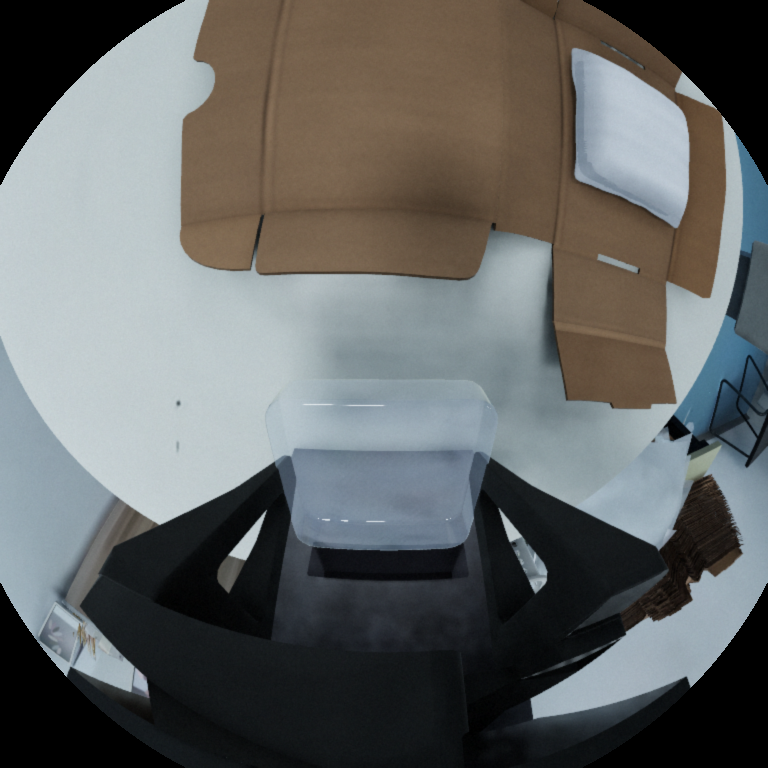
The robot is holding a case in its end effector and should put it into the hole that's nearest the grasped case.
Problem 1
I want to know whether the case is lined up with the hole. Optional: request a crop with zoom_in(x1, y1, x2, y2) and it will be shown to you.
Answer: zoom_in(200, 310, 510, 620)
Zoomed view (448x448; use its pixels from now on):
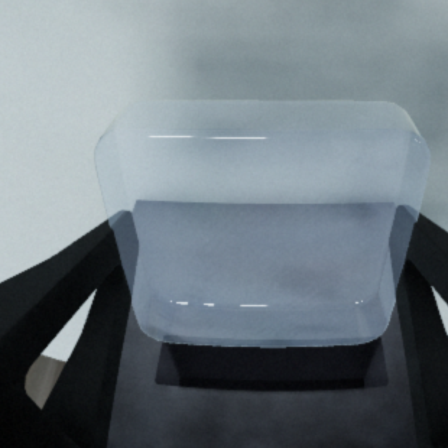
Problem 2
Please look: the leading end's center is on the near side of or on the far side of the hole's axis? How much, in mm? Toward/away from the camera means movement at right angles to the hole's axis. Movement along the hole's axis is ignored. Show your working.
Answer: Leading end at (263, 327), hole at (272, 364)
Gap along the axis ≈ 16.2 mm
Pushed straight in, it lands at (263, 350)
Its miss has a component of 14.5 px to the far side
Scale that way ≈ 2.56 px/mm
Offset = 14.5 / 2.56 = 5.7 mm
Final answer: 5.7 mm to the far side
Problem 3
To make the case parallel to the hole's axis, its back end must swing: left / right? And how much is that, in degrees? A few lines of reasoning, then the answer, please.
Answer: Leading end at (263, 327)
50 mm back along its center line: (262, 199)
If it were straight, that would be at (260, 214)
The difference has a component of 1.4 px right
At about 4.36 px/mm, that's 1.4 / 4.36 = 0.3 mm
Its back end leans asin(0.3 / 50) = 0° that way
Final answer: 0 degrees
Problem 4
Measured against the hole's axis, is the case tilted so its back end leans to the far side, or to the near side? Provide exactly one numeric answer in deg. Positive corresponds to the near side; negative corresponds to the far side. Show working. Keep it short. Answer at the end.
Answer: Leading end at (263, 327)
50 mm back along its center line: (262, 199)
If it were straight, that would be at (260, 214)
The difference has a component of 15.8 px to the far side
At about 2.97 px/mm, that's 15.8 / 2.97 = 5.3 mm
Its back end leans asin(5.3 / 50) = 6° that way, so its leading end points to the near side
Final answer: -6
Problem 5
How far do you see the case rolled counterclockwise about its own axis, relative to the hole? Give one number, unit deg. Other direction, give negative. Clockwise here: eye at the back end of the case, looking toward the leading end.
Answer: 1
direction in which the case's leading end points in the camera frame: [0.00, 0.91, 0.41]
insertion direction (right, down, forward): [0.01, 0.86, 0.50]
